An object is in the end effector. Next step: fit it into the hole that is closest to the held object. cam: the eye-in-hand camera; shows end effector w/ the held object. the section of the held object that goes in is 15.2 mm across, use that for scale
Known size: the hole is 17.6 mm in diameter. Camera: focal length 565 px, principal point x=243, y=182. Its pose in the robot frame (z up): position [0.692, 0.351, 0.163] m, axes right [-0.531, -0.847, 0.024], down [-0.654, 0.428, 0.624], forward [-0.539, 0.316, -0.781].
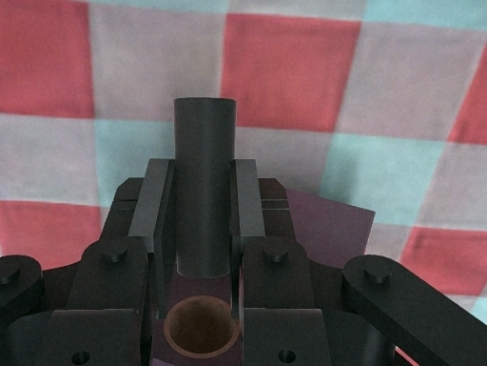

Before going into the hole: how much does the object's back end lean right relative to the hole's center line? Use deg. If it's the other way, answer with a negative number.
1
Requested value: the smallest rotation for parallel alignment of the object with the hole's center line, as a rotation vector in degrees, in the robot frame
[-19, -28, 0]
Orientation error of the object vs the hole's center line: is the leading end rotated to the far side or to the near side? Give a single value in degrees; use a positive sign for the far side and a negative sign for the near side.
-34
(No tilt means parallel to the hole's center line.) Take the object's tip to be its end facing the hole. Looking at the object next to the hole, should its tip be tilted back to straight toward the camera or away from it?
Its tip should be tilted back away from the camera.
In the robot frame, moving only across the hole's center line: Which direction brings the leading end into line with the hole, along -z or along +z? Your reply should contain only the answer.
+z
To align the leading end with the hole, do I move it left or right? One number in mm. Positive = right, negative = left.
-0.5
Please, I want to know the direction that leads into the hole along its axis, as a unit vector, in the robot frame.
[-0.82, 0.57, 0.00]
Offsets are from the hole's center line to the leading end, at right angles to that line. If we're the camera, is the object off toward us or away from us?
away from us
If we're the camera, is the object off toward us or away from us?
away from us
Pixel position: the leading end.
x=203, y=272
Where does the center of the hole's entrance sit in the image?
x=202, y=325
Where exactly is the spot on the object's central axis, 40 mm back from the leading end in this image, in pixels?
x=205, y=117
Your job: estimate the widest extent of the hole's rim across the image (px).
66 px
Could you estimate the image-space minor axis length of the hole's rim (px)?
54 px
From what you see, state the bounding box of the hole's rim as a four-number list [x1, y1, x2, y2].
[168, 299, 234, 353]
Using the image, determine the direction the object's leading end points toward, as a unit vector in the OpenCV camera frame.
[-0.01, 1.00, 0.08]
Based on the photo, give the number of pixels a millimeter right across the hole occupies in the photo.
3.8
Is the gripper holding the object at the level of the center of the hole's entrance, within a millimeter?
No
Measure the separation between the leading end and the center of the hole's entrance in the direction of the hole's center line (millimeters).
13.8 mm
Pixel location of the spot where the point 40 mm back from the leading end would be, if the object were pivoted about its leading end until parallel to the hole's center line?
x=203, y=146
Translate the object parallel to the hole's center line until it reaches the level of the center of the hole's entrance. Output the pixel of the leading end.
x=203, y=307
